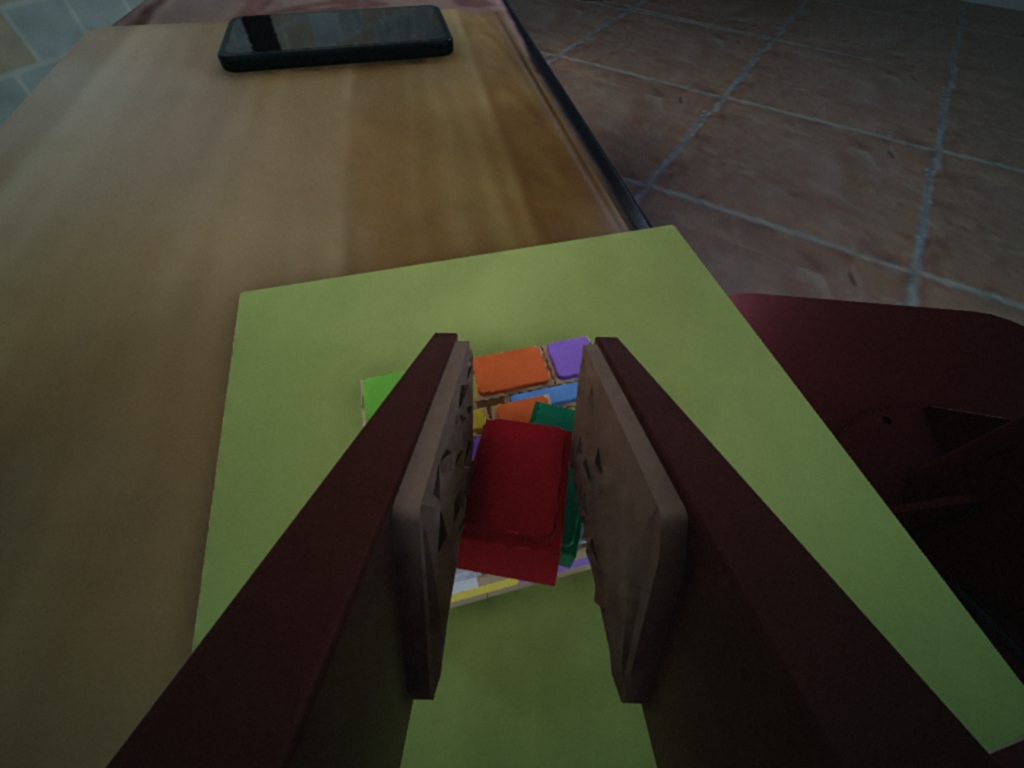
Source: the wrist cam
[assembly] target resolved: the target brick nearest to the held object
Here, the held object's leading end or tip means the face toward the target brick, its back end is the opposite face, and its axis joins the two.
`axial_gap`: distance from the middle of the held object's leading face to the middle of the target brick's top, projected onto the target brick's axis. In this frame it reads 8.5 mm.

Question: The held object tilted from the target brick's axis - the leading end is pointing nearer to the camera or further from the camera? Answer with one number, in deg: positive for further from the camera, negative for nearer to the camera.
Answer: -14.3

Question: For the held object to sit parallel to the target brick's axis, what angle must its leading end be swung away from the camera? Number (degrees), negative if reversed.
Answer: 14.3

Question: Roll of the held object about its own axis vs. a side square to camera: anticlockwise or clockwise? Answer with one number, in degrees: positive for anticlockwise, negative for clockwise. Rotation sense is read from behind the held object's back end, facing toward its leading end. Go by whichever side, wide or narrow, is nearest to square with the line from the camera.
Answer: -7.8

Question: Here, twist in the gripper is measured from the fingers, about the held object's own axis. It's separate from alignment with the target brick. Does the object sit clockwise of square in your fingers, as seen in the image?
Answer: Yes

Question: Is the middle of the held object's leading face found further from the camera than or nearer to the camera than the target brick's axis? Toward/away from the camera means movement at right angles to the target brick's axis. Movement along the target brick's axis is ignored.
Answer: nearer

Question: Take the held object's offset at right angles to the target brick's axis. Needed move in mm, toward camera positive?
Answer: -13.4 mm

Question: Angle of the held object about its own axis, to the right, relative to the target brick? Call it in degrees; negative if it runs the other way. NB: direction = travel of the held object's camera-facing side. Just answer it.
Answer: 5.5

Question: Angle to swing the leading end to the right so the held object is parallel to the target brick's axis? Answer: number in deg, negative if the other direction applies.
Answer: -2.5

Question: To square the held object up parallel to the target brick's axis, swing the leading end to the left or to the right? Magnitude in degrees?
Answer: 2.5° left
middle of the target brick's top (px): (554, 466)
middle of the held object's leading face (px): (516, 511)
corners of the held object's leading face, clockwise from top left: (487, 453), (567, 464), (554, 586), (454, 568)
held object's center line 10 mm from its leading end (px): (518, 475)
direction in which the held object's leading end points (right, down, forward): [-0.01, 0.76, 0.65]
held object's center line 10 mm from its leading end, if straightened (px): (518, 490)
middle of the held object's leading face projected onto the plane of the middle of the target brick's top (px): (515, 525)
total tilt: 14.5°
